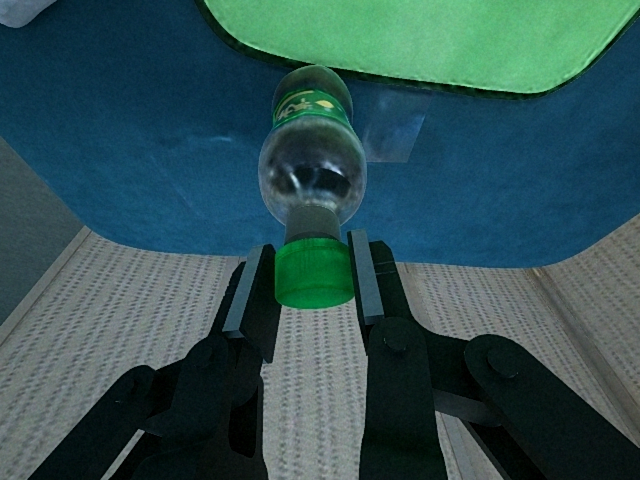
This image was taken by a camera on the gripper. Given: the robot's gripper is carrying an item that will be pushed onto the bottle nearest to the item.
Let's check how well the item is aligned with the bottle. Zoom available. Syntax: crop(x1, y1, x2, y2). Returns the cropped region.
crop(230, 160, 400, 330)
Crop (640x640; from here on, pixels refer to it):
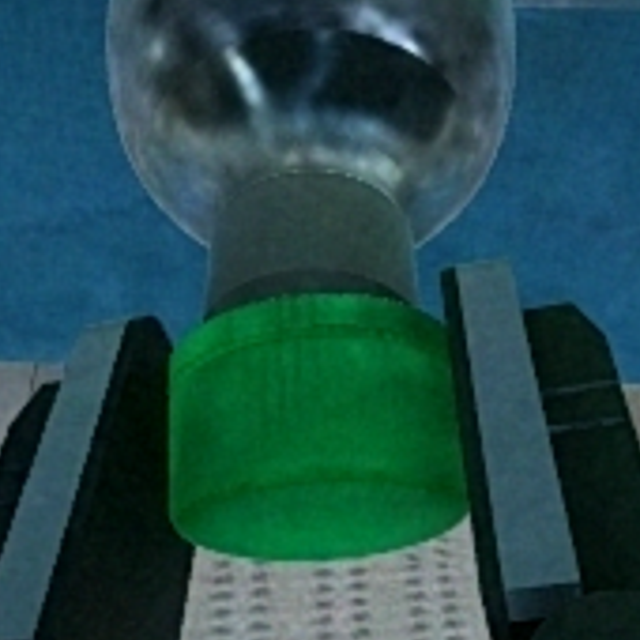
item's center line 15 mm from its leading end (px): [322, 500]
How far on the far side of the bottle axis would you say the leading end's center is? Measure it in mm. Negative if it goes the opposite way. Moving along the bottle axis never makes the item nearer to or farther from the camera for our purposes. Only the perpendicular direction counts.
-5
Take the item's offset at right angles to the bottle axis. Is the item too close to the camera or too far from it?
Too close
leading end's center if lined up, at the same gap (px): [312, 392]
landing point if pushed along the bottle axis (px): [315, 313]
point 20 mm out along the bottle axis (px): [312, 499]
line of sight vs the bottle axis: 52.5°
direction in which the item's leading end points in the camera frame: [-0.06, -0.87, 0.49]
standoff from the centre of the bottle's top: 7 mm
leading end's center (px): [315, 362]
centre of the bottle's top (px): [312, 342]
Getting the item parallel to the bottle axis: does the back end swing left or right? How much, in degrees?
left, 2.8°
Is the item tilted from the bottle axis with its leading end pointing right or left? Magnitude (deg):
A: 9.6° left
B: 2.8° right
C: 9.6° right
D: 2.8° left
D
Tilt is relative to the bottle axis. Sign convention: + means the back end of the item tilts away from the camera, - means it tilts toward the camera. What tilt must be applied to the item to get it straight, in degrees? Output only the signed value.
-10.4
